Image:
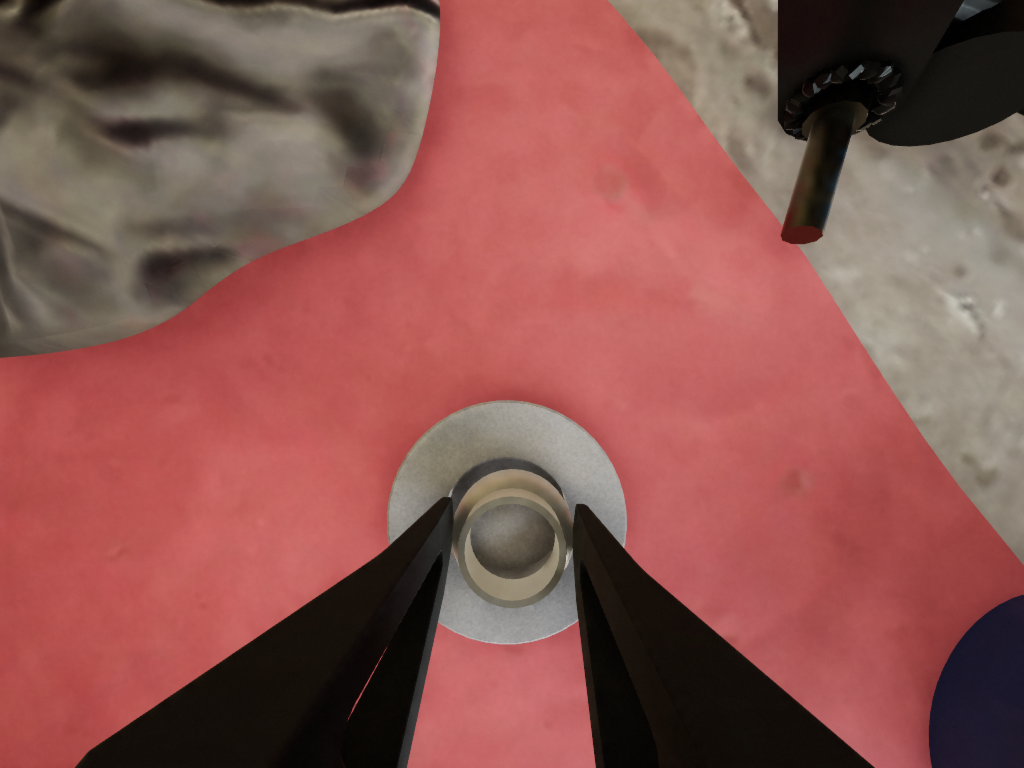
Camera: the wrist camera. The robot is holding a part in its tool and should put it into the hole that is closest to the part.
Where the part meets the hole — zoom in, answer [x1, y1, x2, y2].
[400, 410, 630, 640]
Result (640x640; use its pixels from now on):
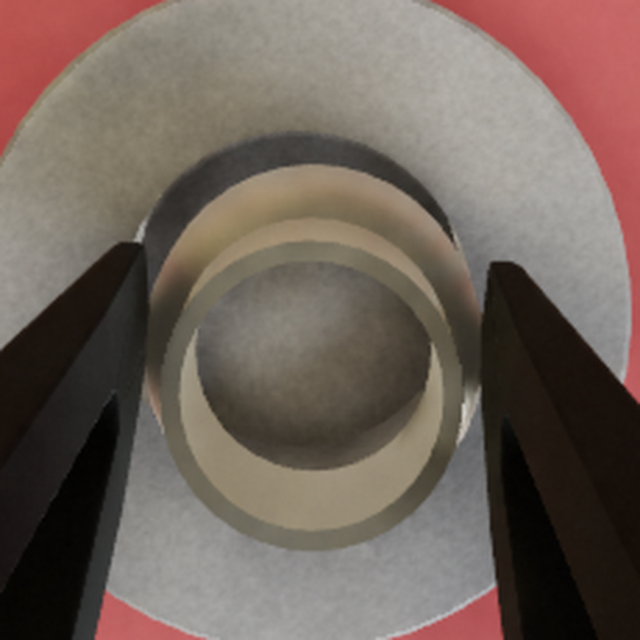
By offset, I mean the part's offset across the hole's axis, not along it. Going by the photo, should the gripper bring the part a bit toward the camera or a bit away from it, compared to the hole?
A bit toward the camera, 0.6 mm.
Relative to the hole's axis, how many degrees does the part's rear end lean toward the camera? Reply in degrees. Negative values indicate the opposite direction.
0
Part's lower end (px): x=314, y=328
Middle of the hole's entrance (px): x=296, y=308
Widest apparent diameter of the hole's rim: 360 px
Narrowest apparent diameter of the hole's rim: 350 px
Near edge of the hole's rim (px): x=303, y=130
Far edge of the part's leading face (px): x=307, y=495
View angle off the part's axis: 20°
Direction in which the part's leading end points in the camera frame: [0.02, 0.05, 1.00]
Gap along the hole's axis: 4.7 mm
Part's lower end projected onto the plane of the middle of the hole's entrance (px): x=314, y=314
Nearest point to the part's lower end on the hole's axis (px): x=295, y=322
